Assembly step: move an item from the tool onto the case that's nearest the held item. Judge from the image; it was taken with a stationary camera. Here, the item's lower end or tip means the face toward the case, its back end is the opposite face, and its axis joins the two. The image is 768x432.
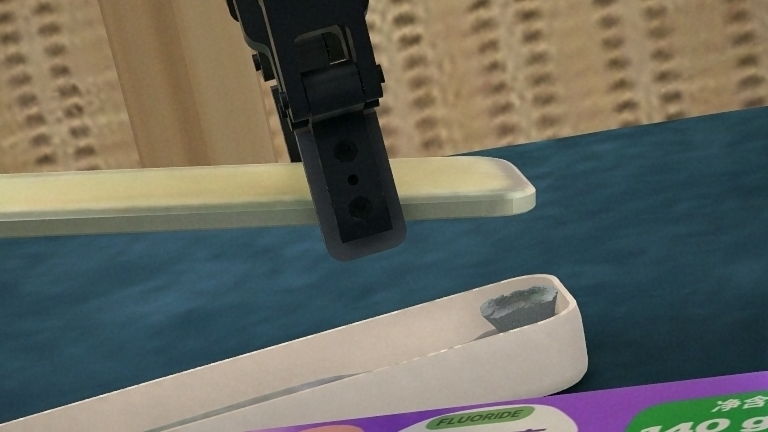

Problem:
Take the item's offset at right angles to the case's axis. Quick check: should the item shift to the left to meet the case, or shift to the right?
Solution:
It should shift to the right.
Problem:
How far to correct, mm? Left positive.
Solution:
-3.9 mm
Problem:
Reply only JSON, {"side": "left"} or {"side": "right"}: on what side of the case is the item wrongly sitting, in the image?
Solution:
{"side": "left"}
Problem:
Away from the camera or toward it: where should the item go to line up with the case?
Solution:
Toward it
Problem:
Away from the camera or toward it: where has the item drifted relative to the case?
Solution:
Away from it
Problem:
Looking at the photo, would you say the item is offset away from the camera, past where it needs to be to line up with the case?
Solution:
Yes
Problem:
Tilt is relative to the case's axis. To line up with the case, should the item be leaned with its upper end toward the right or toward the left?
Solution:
Its upper end should be leaned toward the left.
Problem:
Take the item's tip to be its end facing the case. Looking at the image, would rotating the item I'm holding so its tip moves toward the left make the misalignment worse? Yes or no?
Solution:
Yes
